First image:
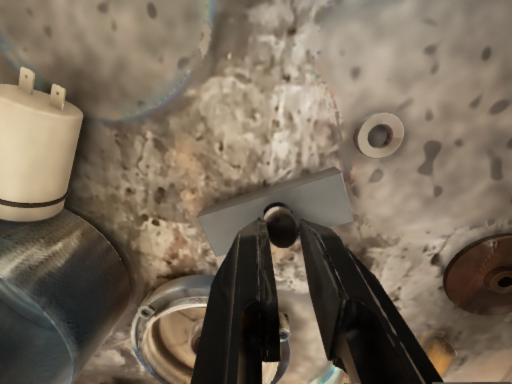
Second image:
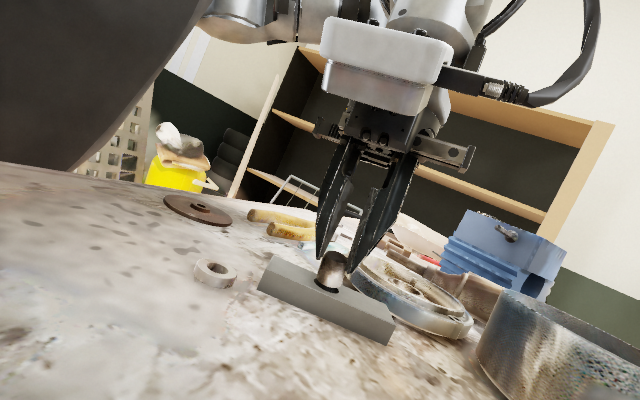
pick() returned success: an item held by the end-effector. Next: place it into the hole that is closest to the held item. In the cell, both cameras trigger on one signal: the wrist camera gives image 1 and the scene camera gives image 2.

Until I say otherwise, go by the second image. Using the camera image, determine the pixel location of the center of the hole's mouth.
(326, 285)

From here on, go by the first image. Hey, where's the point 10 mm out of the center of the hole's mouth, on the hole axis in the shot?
(278, 226)

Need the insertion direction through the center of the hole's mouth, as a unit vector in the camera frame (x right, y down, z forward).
[0.08, -0.31, 0.95]

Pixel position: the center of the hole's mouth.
(278, 217)

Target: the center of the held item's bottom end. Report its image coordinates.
(278, 222)

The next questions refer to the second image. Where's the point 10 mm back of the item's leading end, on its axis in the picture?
(333, 265)

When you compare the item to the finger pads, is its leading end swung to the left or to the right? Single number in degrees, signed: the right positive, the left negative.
0

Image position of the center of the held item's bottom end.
(328, 279)

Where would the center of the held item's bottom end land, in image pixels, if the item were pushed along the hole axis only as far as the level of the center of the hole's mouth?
(326, 285)

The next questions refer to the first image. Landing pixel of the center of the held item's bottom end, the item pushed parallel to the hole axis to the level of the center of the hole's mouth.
(278, 219)

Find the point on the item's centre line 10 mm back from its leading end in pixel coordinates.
(280, 227)

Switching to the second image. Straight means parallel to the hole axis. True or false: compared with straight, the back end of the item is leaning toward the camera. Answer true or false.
true

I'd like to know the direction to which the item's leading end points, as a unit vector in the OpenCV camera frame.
[-0.29, 0.93, 0.24]
